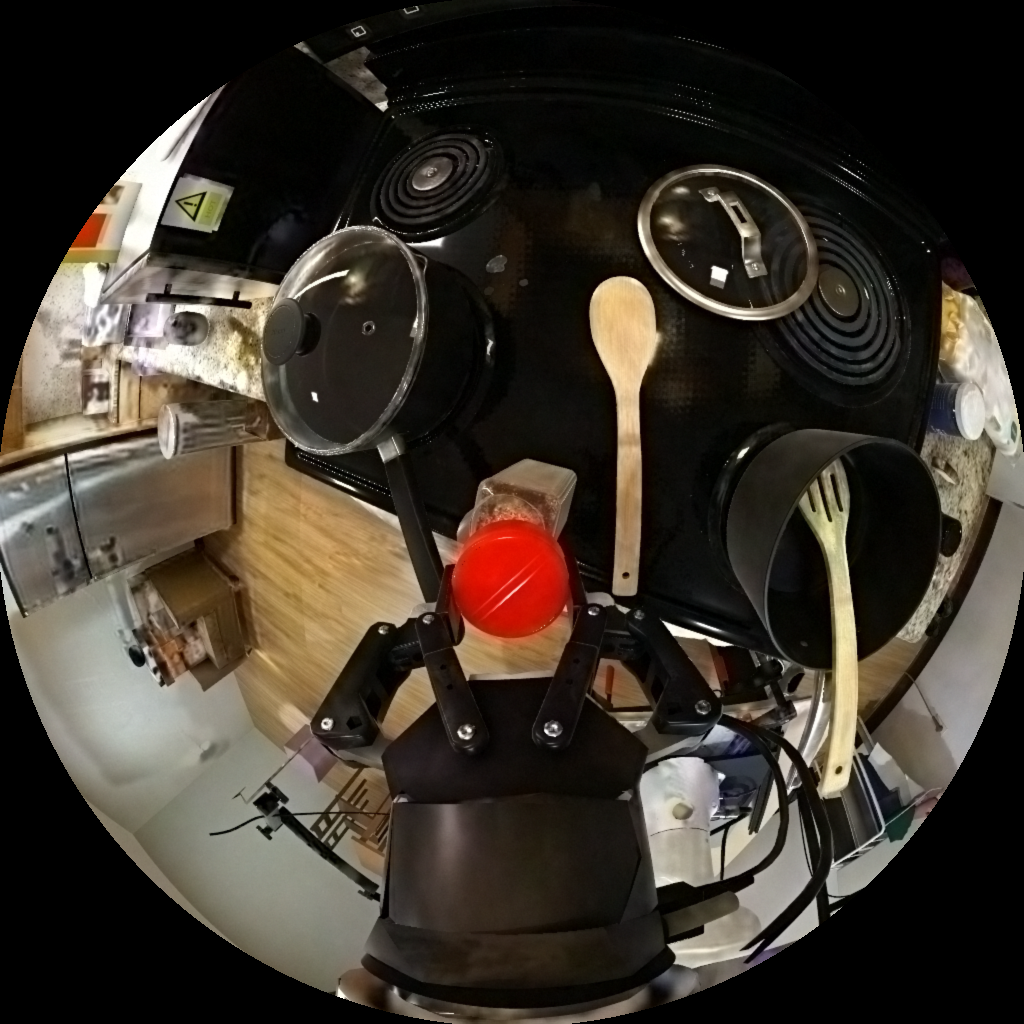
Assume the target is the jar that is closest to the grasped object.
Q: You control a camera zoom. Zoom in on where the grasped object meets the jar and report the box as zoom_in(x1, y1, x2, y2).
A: zoom_in(380, 440, 650, 710)
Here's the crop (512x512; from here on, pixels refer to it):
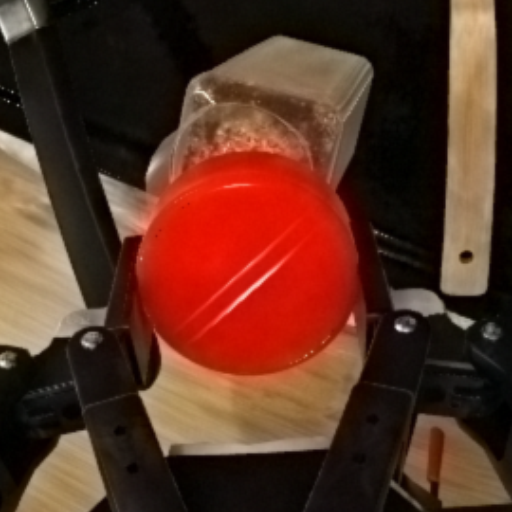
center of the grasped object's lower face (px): (249, 250)
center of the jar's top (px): (218, 199)
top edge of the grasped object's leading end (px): (249, 149)
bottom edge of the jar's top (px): (219, 272)
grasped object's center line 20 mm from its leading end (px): (247, 281)
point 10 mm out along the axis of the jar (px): (207, 211)
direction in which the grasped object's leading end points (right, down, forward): [0.03, -0.22, 0.97]
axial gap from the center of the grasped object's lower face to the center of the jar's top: 25.2 mm
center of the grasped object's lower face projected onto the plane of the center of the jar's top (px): (273, 216)
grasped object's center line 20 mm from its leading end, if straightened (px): (225, 283)

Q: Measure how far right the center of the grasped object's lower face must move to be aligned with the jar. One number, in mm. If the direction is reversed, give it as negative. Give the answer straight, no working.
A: -18.0

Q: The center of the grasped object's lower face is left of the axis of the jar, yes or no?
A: no

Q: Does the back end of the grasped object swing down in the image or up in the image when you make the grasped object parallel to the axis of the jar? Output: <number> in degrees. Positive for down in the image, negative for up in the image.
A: 3

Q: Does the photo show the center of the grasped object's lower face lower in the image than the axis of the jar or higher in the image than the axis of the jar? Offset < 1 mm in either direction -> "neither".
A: lower

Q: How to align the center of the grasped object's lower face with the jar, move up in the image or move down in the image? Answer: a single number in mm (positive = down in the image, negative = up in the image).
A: -3.3

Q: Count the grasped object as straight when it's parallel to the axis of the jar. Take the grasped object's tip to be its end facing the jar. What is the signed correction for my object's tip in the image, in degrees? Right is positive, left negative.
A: 16°
